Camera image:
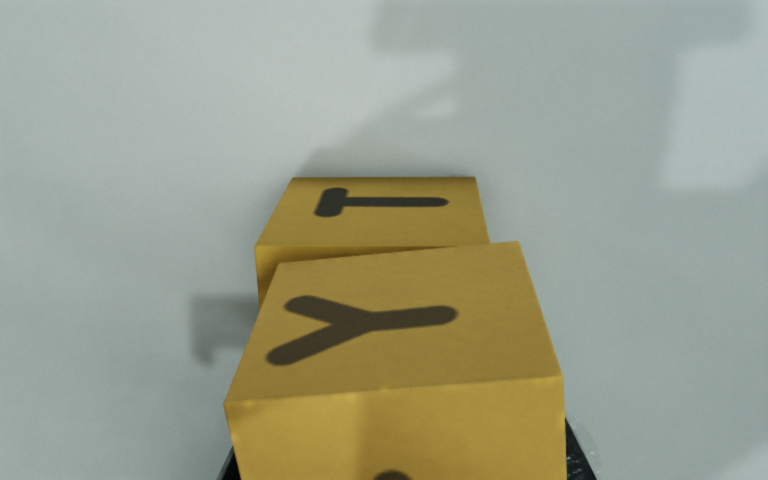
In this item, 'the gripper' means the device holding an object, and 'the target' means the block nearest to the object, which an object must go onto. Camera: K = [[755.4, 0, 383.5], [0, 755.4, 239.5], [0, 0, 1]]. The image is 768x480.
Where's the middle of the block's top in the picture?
(374, 350)
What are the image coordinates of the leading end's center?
(409, 355)
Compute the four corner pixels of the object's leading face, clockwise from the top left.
(277, 262), (519, 239), (529, 440), (314, 455)
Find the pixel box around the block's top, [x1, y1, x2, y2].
[252, 245, 492, 446]
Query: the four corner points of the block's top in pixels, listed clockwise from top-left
(252, 245), (492, 245), (485, 446), (270, 443)
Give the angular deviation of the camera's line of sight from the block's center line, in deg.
30 deg
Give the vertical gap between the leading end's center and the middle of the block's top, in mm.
2 mm
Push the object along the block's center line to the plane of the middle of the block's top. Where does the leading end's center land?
(409, 350)
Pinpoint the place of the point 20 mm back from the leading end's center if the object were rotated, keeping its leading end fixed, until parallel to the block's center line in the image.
(407, 408)
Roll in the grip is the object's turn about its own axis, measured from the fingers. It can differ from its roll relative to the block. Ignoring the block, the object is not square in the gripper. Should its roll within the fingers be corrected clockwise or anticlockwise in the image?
Clockwise
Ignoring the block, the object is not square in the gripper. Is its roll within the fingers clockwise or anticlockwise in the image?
Anticlockwise
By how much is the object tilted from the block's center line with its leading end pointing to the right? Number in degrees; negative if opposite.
-1
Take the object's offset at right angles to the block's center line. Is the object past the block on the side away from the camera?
No
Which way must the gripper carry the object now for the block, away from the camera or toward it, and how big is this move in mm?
Away from the camera, 1 mm.
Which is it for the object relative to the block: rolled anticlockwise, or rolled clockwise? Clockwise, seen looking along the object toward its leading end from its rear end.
Anticlockwise
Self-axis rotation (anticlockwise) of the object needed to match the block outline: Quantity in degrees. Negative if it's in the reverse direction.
-6
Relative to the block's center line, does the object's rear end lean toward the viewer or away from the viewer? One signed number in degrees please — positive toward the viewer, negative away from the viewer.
-1
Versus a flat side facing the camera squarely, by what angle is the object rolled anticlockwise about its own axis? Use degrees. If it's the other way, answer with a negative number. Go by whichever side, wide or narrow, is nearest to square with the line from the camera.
6
